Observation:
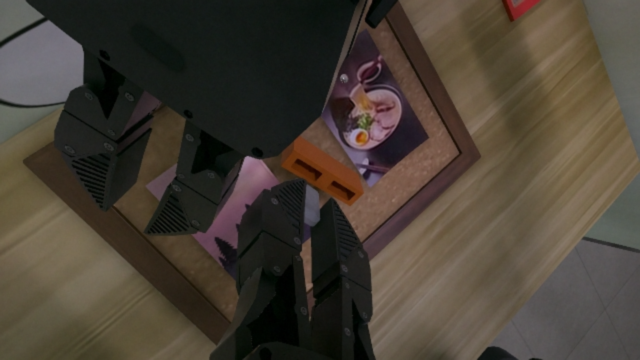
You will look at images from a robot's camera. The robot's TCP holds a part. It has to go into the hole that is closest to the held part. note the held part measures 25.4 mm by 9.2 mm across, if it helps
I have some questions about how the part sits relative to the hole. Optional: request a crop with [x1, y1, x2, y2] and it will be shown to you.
[260, 140, 370, 250]
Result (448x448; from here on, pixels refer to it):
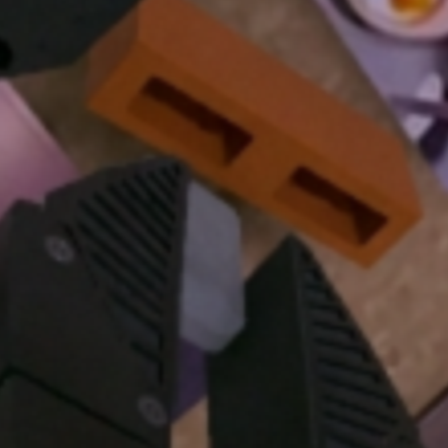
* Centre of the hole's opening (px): (190, 123)
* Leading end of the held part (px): (180, 195)
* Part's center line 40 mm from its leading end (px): (184, 306)
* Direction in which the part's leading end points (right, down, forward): [-0.07, -0.48, 0.87]
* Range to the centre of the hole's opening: 23.9 cm
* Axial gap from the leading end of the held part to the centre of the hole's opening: 0.92 cm
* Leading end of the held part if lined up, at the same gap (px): (191, 148)
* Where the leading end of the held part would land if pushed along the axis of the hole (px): (180, 169)

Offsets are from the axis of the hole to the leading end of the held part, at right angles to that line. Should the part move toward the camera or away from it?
toward

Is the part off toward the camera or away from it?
away

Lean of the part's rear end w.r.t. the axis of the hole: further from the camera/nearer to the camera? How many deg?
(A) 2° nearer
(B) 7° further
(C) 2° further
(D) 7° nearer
D

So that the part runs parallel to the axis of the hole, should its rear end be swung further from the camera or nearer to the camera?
Further
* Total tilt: 7°
